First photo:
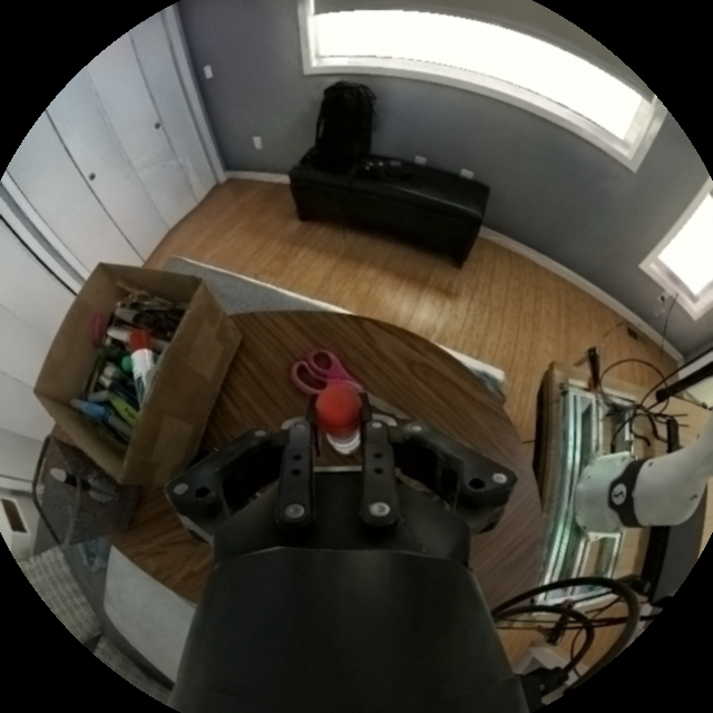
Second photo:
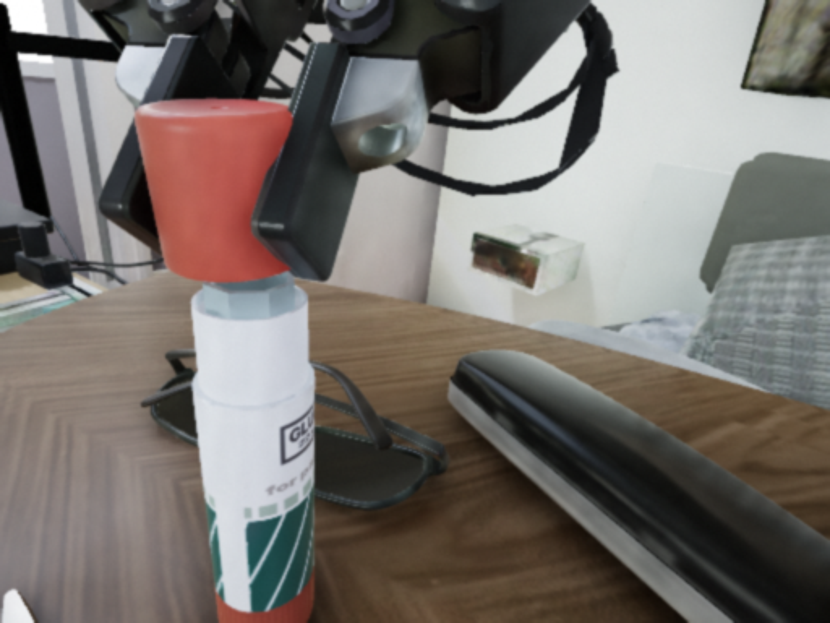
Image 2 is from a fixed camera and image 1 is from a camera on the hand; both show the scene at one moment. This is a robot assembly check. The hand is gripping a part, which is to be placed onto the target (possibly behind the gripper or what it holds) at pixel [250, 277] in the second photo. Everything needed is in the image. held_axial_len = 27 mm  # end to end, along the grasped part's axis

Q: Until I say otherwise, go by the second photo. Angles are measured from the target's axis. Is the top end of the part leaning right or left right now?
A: Left

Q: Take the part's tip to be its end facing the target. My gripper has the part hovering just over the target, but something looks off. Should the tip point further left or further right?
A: Further left.

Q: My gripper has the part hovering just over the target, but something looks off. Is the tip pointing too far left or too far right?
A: Too far right.

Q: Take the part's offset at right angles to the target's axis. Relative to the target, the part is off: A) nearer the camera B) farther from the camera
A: A

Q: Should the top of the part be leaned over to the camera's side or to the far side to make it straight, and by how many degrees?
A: To the far side, 4 degrees.

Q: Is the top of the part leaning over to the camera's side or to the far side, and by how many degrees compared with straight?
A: To the camera's side, 4 degrees.

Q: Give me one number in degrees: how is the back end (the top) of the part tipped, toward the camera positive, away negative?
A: +4°

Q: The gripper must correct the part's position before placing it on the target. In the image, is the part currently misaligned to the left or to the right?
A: To the left
